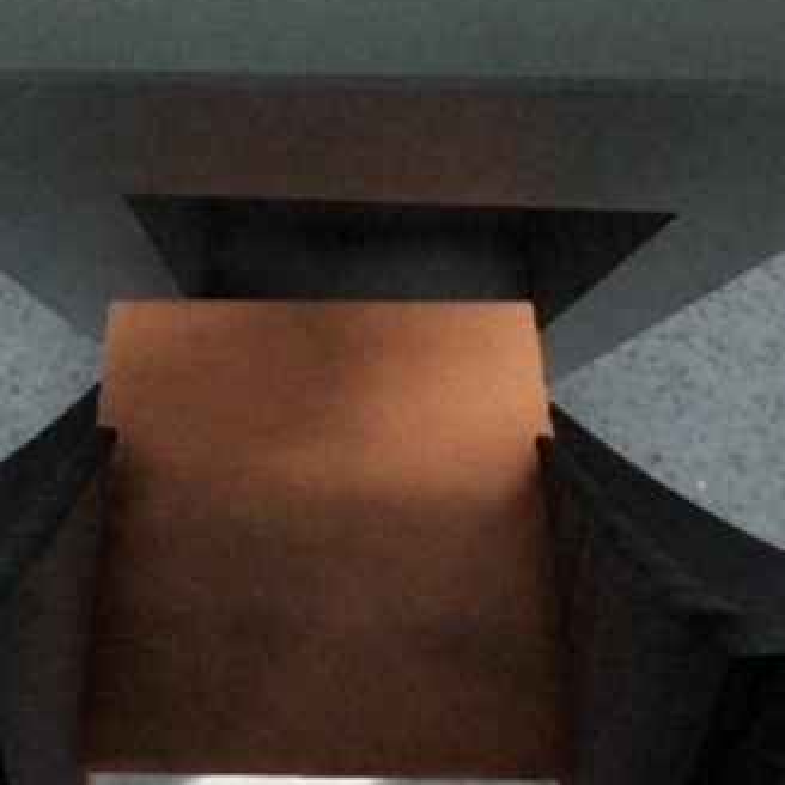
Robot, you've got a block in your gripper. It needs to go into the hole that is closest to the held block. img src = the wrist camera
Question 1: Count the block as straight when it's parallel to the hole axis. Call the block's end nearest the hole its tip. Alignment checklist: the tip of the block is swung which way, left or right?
left
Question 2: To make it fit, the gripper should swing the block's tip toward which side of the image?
Right
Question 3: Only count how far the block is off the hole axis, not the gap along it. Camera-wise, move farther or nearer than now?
Nearer
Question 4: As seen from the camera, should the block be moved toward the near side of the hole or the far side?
near
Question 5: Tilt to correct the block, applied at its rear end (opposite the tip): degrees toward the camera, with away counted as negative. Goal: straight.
-4.3°
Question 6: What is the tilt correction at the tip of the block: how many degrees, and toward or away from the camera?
4.3° toward the camera
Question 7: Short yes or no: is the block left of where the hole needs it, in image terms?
Yes
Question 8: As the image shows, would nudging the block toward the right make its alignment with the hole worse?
No
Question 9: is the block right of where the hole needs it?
no
